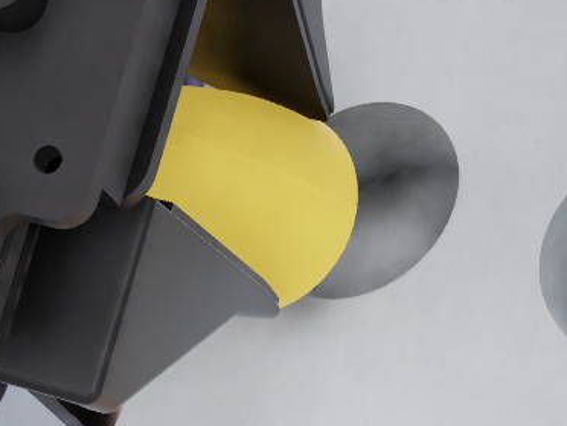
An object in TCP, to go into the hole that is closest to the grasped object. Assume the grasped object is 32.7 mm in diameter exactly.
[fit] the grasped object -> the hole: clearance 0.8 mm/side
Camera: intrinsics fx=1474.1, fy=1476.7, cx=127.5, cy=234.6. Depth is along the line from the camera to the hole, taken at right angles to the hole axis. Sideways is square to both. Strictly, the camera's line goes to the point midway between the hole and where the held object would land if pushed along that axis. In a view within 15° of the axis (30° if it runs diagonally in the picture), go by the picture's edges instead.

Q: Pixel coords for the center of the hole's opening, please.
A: (354, 198)
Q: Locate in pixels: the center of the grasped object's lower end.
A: (263, 211)
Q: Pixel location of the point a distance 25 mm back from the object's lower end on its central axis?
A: (175, 159)
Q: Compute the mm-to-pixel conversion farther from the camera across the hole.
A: 5.0
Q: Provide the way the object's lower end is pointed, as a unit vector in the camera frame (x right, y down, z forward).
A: [0.56, 0.28, 0.78]
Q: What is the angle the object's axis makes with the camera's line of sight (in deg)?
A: 35°
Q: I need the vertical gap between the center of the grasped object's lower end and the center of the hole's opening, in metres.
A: 0.0074 m
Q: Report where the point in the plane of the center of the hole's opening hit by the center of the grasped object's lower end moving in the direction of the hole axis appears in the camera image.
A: (285, 233)
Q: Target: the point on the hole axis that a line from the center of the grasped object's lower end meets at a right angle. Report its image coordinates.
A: (332, 175)
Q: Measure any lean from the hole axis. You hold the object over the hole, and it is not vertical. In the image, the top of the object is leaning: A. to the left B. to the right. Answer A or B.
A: A
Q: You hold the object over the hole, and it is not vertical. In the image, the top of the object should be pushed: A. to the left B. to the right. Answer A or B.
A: B
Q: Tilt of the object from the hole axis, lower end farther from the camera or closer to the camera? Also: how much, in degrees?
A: Farther, 7°
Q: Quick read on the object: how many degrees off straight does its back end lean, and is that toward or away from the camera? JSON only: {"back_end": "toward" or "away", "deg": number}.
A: {"back_end": "toward", "deg": 7}
